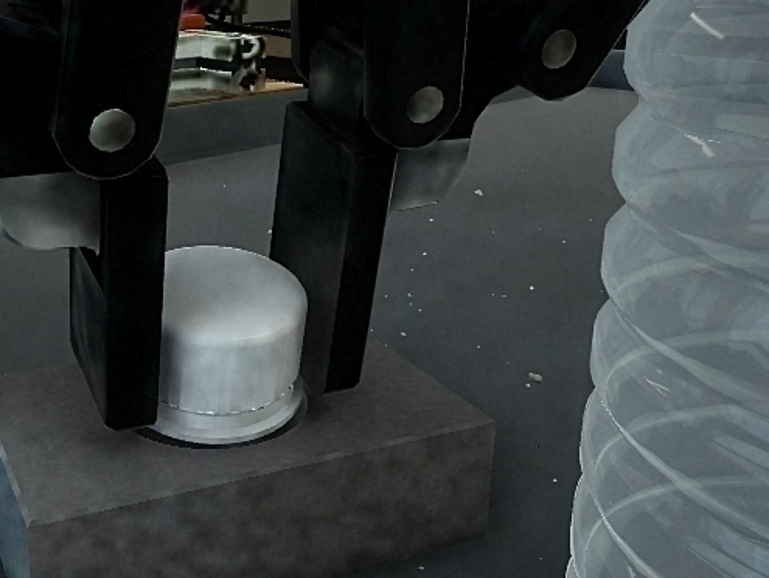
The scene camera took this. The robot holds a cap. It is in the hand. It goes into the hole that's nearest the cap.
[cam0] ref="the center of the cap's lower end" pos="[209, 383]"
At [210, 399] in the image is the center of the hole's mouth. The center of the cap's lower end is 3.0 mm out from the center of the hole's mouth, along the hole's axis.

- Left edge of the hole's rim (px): [113, 399]
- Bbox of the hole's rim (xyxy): [113, 359, 307, 449]
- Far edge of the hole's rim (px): [210, 359]
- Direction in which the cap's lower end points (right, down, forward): [-0.08, 0.89, 0.44]
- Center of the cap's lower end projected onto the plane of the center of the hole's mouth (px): [209, 402]
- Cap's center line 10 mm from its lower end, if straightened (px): [209, 319]
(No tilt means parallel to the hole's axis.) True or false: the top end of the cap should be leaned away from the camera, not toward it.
True
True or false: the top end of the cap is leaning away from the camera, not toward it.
False
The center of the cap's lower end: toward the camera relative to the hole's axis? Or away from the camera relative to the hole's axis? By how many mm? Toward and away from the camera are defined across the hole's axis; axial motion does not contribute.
0.7 mm toward
